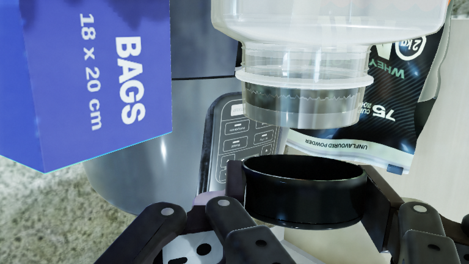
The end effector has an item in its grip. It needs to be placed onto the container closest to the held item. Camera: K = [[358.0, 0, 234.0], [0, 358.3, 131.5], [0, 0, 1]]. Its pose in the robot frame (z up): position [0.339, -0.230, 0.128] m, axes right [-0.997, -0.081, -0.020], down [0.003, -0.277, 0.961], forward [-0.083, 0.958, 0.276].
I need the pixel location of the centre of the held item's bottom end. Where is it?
(301, 165)
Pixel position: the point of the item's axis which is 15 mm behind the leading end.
(299, 198)
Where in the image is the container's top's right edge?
(359, 117)
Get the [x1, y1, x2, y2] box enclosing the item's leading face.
[240, 154, 366, 181]
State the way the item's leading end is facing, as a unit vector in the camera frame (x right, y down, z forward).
[0.04, -0.99, -0.12]
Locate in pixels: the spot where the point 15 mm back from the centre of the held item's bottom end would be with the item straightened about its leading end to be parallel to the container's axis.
(299, 196)
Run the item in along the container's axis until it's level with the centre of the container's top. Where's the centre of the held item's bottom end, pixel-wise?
(305, 114)
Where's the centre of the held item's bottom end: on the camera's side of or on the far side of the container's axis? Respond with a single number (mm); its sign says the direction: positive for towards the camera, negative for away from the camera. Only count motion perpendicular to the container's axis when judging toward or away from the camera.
0.5
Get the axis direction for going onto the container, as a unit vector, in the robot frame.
[0.00, 0.00, -1.00]
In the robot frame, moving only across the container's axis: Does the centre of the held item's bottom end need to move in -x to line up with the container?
no
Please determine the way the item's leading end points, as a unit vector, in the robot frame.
[-0.03, 0.16, -0.99]
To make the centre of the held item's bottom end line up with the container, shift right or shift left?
left
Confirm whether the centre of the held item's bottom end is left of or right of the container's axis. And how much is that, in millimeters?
right, 2.6 mm
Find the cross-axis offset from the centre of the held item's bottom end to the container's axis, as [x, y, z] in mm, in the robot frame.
[2.4, 1.2, 0.0]
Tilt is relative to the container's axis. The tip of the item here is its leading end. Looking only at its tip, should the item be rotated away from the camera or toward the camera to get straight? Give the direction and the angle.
Toward the camera, 9.2°
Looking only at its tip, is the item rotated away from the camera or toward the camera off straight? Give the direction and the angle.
Away from the camera, 9.2°
